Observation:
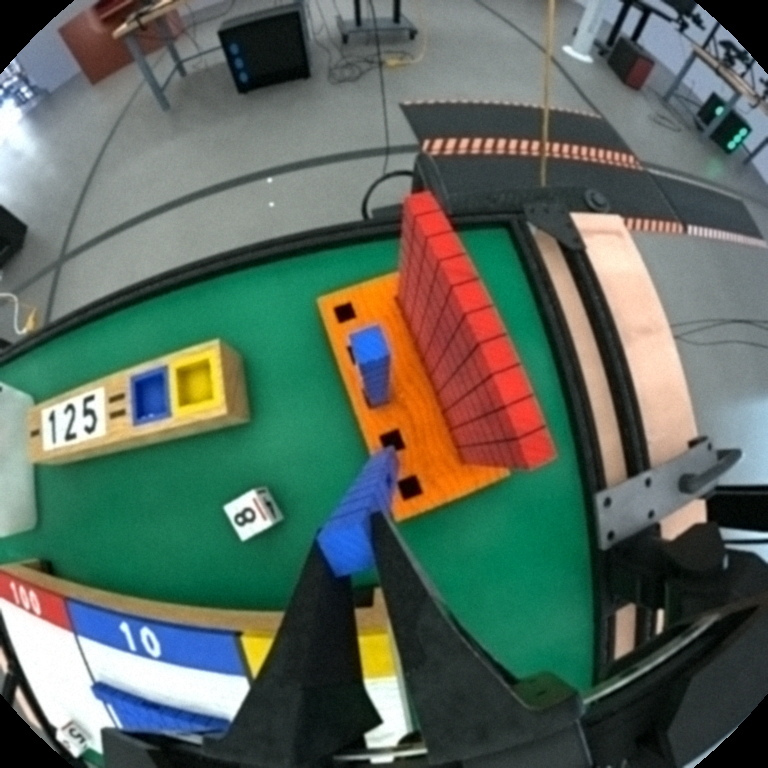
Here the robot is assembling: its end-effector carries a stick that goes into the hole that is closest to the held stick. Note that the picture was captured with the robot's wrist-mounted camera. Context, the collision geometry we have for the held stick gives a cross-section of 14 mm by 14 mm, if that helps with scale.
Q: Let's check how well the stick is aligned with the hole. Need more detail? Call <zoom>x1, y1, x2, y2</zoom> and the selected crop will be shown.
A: <zoom>340, 390, 440, 490</zoom>
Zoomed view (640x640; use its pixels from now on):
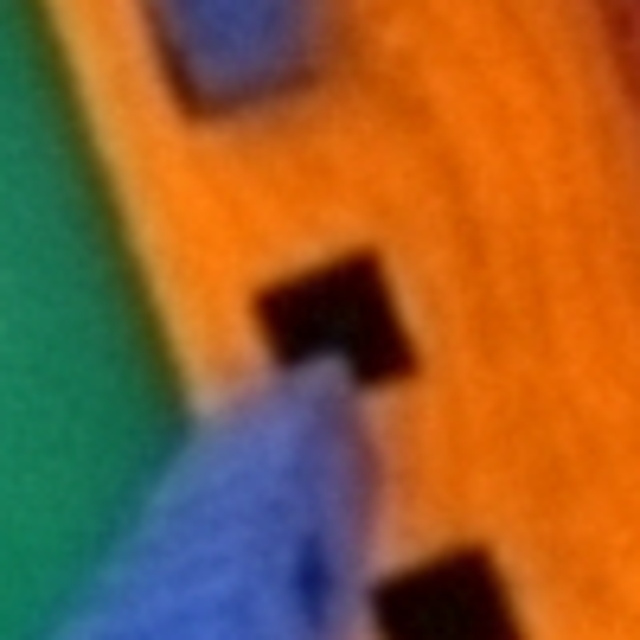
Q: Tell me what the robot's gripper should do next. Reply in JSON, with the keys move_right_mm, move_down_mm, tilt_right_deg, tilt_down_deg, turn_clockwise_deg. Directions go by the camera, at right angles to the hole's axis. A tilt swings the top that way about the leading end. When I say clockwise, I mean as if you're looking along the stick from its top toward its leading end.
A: {"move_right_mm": 4.1, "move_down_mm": -11.8, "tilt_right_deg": 5, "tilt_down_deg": -11, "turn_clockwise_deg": 1}
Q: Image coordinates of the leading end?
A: (302,436)
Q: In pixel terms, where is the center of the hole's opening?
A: (337,331)
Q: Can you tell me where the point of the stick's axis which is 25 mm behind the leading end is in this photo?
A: (281,487)
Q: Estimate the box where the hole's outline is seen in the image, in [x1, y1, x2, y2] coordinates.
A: [244, 239, 430, 424]
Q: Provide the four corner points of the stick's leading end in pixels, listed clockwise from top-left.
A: (216,398), (339,352), (388,472), (266,518)
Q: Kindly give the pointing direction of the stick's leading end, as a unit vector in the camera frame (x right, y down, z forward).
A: [0.09, 0.02, 1.00]
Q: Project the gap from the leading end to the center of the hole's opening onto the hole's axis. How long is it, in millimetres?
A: Unclear from nearly end-on: about 11 to 37 mm. A look from the side would settle it.
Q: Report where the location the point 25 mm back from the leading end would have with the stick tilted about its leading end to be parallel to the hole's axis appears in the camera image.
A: (304,438)
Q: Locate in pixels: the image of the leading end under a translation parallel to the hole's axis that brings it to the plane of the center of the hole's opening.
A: (301,434)
